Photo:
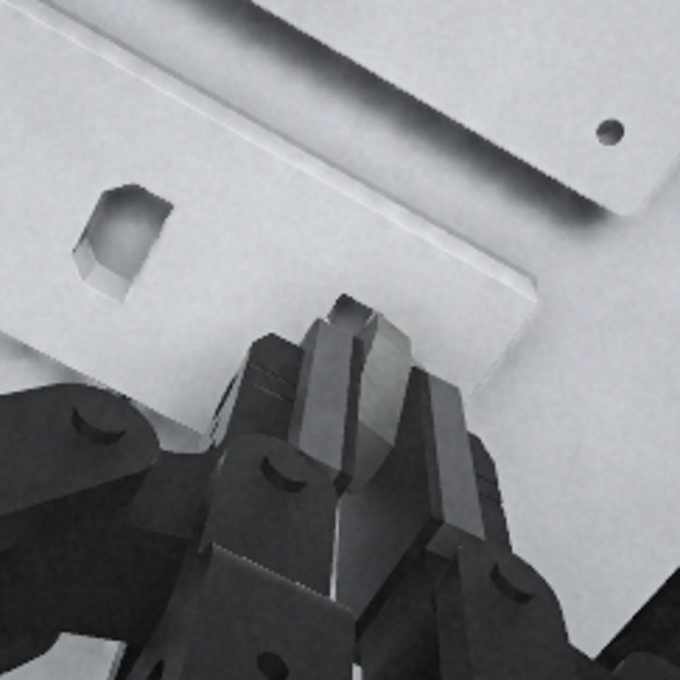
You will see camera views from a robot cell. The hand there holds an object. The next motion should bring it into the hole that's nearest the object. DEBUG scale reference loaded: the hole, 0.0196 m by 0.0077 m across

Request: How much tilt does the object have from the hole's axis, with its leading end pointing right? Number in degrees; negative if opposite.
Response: 0
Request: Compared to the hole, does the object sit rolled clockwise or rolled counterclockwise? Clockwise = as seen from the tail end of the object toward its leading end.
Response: clockwise
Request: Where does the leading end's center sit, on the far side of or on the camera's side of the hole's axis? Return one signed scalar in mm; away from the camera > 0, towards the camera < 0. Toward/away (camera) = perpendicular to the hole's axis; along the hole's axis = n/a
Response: -0.2
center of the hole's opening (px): [331, 354]
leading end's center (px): [354, 366]
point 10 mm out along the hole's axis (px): [328, 384]
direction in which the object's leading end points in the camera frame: [0.07, -0.40, 0.92]
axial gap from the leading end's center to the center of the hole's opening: 3.9 mm
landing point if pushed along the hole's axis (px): [355, 354]
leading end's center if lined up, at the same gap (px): [330, 365]
